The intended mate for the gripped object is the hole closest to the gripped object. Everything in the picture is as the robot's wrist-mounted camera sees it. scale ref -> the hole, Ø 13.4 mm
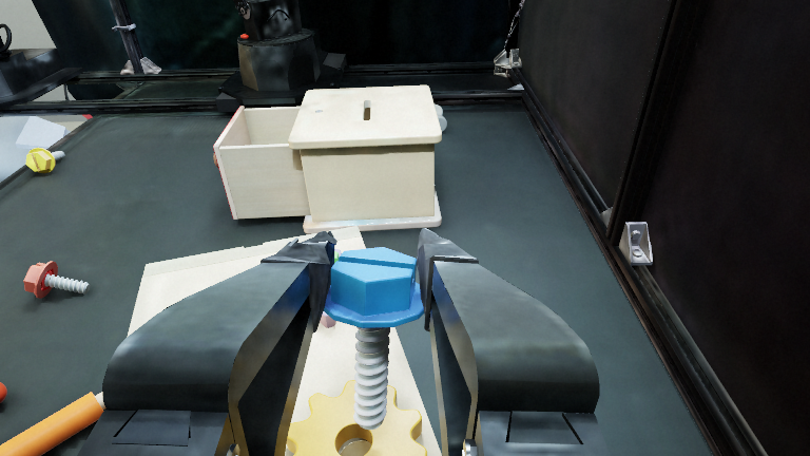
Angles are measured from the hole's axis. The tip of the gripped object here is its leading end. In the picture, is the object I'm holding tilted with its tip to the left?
Yes

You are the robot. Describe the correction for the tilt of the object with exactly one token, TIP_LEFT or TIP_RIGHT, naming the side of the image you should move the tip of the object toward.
TIP_RIGHT

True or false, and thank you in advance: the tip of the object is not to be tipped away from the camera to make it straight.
False

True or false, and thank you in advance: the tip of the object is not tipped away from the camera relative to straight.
True

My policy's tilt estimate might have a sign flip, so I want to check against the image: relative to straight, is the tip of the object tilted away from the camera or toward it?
The tip is tilted toward the camera.

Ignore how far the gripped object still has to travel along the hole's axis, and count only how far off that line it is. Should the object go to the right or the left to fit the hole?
It should go to the left.

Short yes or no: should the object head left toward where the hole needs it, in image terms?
Yes

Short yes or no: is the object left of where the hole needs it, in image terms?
No
